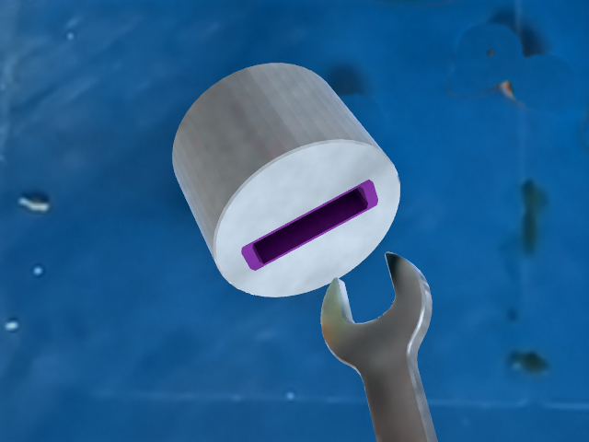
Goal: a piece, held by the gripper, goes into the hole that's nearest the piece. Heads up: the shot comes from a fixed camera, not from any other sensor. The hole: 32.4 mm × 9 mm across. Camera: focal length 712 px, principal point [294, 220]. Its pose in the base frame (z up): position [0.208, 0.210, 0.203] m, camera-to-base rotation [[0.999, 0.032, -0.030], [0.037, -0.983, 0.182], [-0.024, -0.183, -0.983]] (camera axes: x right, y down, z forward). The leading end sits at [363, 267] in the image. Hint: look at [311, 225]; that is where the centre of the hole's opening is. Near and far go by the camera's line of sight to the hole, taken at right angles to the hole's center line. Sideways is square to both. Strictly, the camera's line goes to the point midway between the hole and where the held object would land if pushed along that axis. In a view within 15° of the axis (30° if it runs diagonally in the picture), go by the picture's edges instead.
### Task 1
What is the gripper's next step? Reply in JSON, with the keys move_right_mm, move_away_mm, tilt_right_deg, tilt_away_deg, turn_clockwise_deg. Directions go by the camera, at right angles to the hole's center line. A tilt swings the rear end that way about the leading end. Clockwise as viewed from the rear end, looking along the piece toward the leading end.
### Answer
{"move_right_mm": -5.5, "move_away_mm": -3.3, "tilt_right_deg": 17, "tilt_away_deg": -5, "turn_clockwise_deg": 21}

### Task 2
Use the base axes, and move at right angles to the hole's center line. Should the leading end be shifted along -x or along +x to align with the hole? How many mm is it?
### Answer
5.7 mm -x

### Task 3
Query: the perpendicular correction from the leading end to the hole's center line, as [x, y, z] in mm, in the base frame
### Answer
[-5.7, -1.8, 2.1]

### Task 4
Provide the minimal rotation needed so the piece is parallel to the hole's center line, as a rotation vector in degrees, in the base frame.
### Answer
[-10, 4, 14]

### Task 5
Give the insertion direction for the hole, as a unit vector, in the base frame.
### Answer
[-0.43, 0.73, -0.53]
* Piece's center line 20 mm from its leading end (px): [381, 340]
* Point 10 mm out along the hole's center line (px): [327, 251]
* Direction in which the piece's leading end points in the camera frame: [-0.15, -0.81, 0.57]
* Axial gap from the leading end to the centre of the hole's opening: 17.7 mm
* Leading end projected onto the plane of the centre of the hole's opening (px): [333, 221]
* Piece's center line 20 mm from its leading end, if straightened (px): [403, 327]
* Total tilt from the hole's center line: 17°
